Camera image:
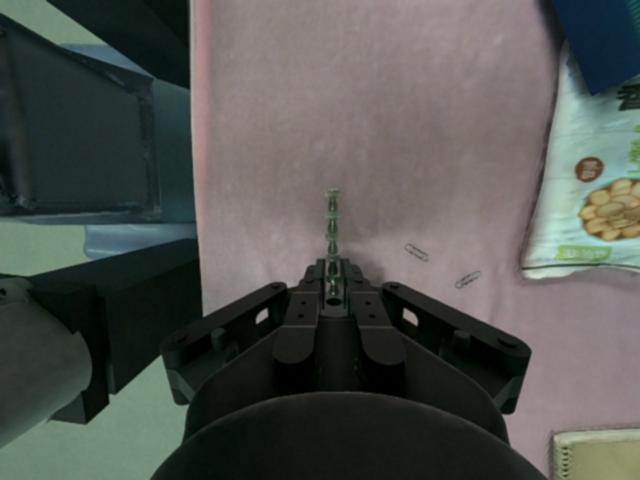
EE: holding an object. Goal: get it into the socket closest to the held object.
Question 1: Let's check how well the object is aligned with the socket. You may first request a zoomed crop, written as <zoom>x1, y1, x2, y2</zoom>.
<zoom>290, 240, 390, 340</zoom>
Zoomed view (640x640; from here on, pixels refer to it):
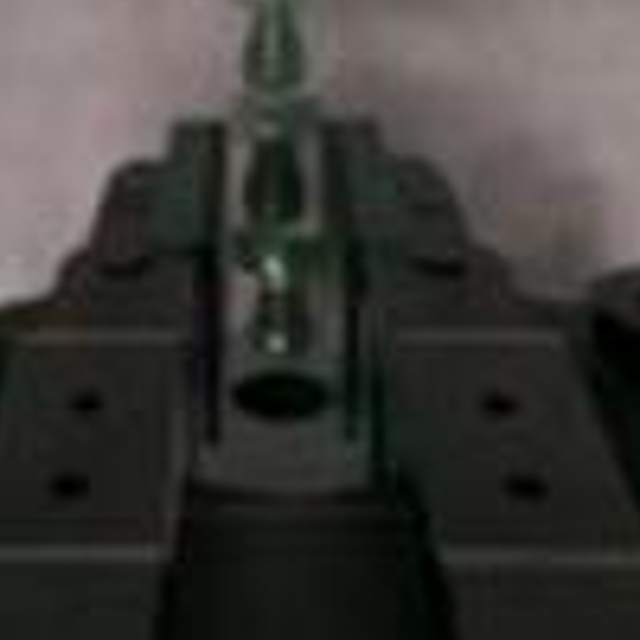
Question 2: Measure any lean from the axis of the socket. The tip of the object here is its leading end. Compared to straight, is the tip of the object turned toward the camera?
Yes
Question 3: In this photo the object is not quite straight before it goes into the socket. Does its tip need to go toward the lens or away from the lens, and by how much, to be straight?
Away from the lens, 7°
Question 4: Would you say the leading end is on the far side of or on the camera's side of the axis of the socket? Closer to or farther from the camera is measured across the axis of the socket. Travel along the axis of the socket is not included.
camera's side
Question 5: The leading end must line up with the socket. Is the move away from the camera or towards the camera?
away
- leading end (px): (282, 356)
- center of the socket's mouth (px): (282, 395)
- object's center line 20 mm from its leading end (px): (280, 194)
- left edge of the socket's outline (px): (229, 394)
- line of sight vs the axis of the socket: 63°
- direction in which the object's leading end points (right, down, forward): [0.02, 1.00, 0.06]
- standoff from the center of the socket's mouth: 7.0 mm
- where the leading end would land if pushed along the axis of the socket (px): (283, 410)
